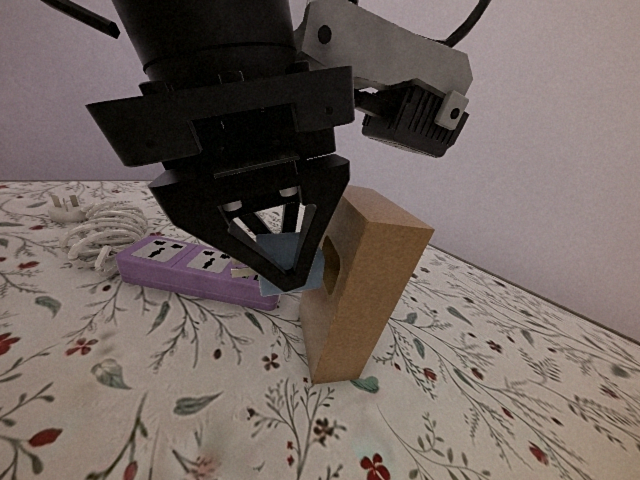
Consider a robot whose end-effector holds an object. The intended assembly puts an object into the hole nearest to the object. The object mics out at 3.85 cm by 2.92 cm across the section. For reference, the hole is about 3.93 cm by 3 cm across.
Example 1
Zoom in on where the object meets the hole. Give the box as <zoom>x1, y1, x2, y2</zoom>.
<zoom>180, 190, 370, 380</zoom>
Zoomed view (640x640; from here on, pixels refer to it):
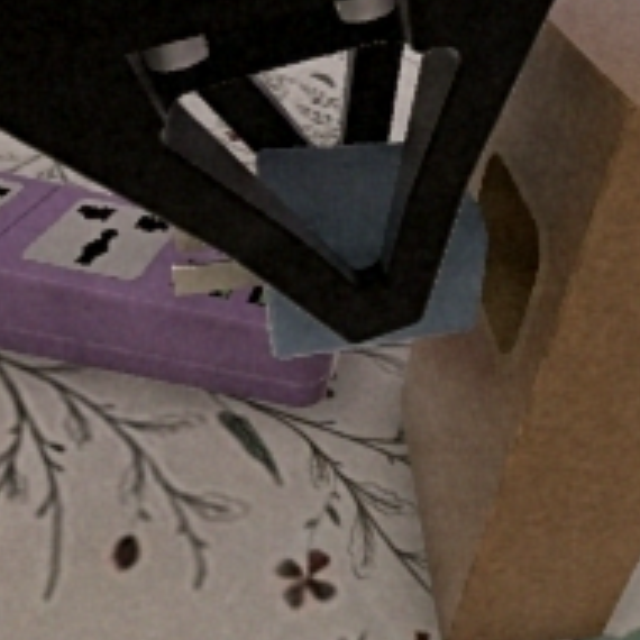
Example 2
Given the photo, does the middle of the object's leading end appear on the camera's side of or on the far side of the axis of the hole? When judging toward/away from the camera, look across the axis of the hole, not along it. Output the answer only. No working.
far side
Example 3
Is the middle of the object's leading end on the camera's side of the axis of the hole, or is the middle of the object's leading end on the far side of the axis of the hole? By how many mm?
far side, 6.3 mm
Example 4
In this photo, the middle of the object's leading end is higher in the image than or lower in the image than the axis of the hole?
higher
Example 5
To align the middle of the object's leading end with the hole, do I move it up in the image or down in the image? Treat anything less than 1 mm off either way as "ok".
down
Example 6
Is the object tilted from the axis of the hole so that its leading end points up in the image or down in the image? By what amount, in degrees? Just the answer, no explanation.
up, 9 degrees
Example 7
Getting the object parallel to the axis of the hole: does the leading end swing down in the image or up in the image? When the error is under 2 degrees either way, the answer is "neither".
down
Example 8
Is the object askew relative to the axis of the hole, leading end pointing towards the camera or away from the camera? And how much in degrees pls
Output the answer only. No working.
away, 1 degree
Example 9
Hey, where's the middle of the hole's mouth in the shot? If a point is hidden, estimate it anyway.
(498, 248)
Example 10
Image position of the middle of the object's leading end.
(455, 230)
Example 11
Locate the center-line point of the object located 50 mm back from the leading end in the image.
(202, 256)
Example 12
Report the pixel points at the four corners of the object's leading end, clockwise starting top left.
(436, 128), (495, 224), (476, 345), (425, 235)
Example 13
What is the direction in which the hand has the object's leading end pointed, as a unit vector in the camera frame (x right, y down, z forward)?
[0.94, -0.07, 0.33]
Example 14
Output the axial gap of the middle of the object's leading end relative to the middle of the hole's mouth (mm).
7.7 mm
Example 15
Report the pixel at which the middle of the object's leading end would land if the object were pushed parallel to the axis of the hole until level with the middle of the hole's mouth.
(489, 232)
